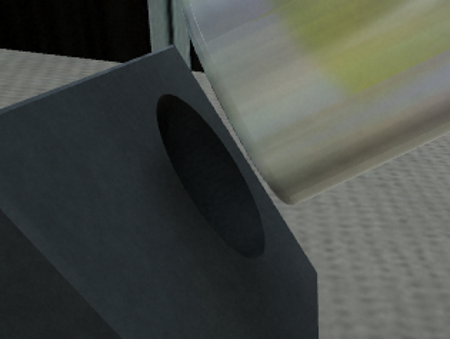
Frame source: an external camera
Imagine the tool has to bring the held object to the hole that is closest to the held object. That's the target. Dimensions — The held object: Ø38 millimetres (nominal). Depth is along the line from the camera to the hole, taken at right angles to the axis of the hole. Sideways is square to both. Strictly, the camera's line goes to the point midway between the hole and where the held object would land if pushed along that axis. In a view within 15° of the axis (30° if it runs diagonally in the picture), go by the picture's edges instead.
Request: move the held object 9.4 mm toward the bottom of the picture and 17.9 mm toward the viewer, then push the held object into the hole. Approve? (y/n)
No. That move goes the wrong way. Swing the held object's tail end 2° toward the top of the picture and 6° toward the viewer, pivoting on its leading end. Shift the held object 9.4 mm toward the bottom of the picture and 17.9 mm away from the viewer. Then slide it straight in.
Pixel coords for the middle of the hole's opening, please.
[217, 178]
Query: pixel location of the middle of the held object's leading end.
[237, 109]
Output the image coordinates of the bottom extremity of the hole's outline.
[262, 254]
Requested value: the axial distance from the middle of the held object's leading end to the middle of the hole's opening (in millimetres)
15.3 mm
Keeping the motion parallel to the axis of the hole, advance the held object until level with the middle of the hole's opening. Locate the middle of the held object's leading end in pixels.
[163, 150]
